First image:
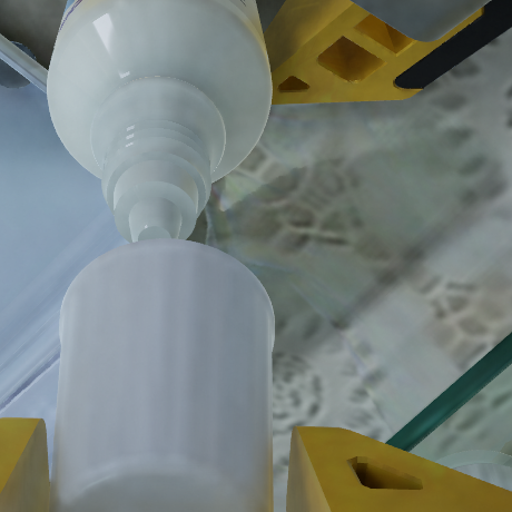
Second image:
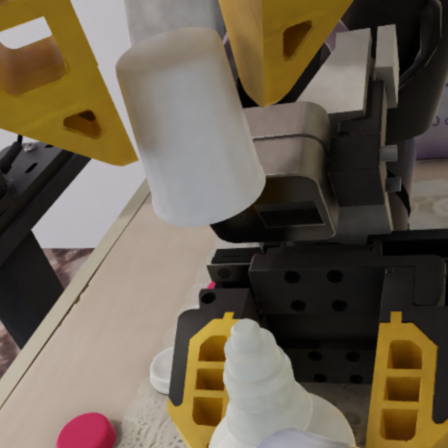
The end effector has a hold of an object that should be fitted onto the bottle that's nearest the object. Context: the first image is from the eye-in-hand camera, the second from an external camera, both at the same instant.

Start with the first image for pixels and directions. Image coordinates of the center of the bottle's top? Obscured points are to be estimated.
(154, 240)

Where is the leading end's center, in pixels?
(167, 323)

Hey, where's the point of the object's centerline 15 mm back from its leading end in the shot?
(163, 419)

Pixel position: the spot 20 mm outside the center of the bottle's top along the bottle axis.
(149, 325)

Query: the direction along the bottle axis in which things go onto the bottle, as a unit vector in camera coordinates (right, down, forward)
[0.03, -0.48, 0.88]

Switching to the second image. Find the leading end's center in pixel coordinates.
(209, 193)

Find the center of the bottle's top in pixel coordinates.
(243, 325)

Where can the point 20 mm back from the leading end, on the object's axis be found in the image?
(182, 102)

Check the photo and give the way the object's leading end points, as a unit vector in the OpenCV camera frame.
[0.23, 0.67, 0.70]

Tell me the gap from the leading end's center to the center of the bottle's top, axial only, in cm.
3.06

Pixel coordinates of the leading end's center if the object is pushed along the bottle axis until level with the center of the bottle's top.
(241, 301)

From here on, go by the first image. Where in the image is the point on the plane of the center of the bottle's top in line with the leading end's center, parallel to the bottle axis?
(170, 189)

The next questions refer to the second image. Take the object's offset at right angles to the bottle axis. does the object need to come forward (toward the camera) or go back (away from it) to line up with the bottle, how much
forward, 9.0 mm

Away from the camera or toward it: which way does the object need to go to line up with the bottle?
toward

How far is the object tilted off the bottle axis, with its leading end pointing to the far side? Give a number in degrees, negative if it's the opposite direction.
1

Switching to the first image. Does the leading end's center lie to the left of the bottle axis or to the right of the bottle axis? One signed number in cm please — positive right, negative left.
0.21

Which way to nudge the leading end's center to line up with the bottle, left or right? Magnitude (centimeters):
0.21 cm left
